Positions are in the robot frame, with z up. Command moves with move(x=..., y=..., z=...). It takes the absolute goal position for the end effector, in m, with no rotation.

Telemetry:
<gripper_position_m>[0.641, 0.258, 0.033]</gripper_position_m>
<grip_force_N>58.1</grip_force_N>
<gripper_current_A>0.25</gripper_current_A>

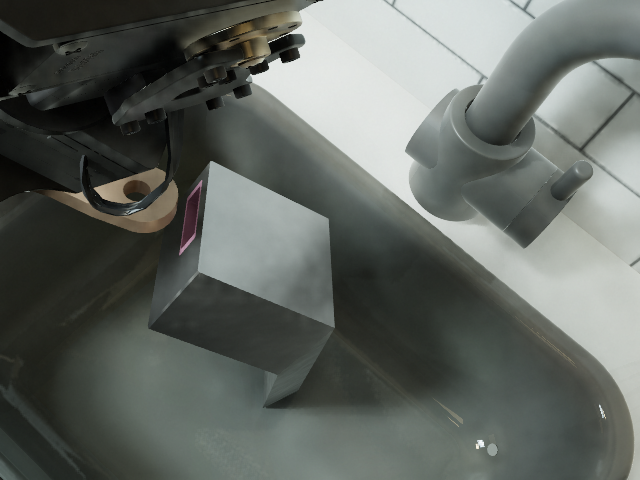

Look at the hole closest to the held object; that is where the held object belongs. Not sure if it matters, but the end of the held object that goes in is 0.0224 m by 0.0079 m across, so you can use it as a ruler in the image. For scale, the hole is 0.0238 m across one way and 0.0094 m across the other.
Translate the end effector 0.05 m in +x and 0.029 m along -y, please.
move(x=0.691, y=0.229, z=0.033)
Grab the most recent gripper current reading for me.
0.25 A
